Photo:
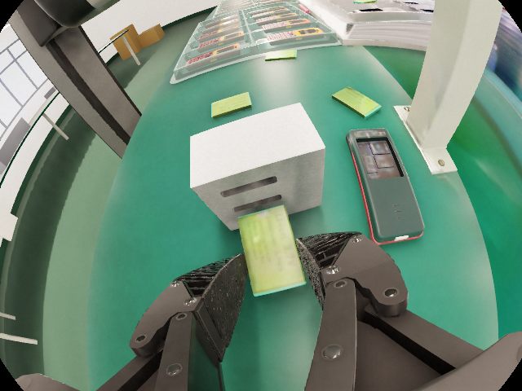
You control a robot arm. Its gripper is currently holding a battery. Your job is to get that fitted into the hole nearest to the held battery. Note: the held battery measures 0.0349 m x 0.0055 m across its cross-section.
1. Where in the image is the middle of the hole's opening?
(256, 203)

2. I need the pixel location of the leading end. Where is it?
(261, 211)

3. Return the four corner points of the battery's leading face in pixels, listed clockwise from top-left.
(236, 217), (284, 203), (285, 206), (238, 219)

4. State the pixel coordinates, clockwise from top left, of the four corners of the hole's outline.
(231, 208), (280, 194), (282, 198), (234, 212)

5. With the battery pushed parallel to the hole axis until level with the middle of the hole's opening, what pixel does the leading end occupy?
(259, 203)

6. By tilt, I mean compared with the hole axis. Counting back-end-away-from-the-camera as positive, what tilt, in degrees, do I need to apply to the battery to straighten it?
-5 degrees

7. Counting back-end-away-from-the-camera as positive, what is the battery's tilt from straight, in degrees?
5 degrees

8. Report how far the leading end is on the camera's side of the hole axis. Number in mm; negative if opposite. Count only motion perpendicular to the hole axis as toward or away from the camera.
0.2

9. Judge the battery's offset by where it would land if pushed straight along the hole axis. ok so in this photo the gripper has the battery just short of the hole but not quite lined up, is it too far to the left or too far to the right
too far to the right

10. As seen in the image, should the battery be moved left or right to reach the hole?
Left
